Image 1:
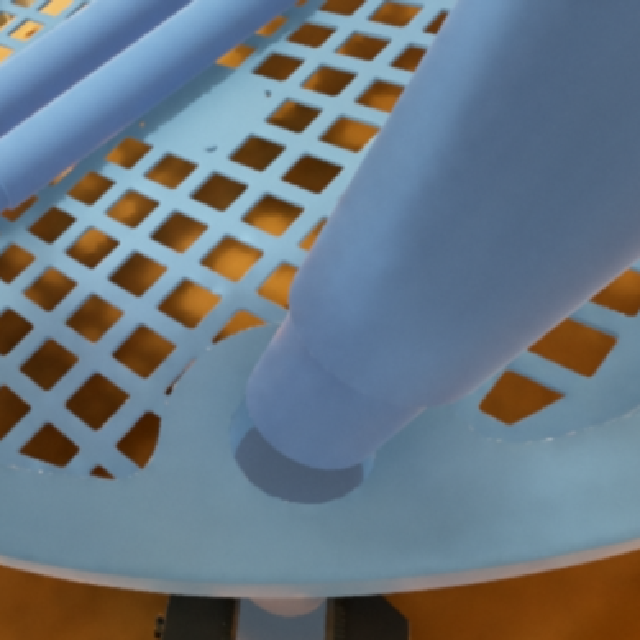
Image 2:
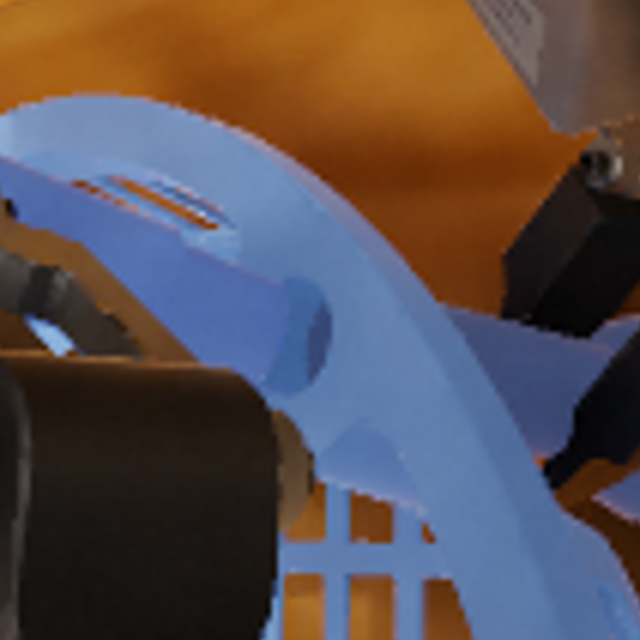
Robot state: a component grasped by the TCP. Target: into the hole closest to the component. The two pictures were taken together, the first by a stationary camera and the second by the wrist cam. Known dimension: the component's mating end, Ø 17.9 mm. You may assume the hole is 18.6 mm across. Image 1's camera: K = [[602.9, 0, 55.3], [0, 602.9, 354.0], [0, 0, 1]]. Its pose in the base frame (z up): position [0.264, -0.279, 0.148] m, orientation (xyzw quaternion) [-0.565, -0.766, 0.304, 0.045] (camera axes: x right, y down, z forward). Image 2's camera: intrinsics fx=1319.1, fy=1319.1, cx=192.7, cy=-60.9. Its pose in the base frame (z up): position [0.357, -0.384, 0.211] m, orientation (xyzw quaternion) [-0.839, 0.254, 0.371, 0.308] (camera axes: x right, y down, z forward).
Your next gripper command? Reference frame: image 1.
Tilt the component's tail end 18° left and 8° to the near side, pivoting on its leading end. Move the component 0.7 mm left and 2.6 mm to the near side. Then guide it straight in.
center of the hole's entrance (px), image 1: (300, 437)
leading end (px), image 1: (309, 410)
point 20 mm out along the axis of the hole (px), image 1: (310, 364)
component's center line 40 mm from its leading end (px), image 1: (514, 172)
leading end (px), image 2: (263, 337)
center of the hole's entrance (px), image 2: (290, 335)
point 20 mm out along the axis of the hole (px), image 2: (193, 313)
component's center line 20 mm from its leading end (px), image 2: (153, 292)
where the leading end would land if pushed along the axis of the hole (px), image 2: (279, 341)
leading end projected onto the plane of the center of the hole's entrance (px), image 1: (308, 421)
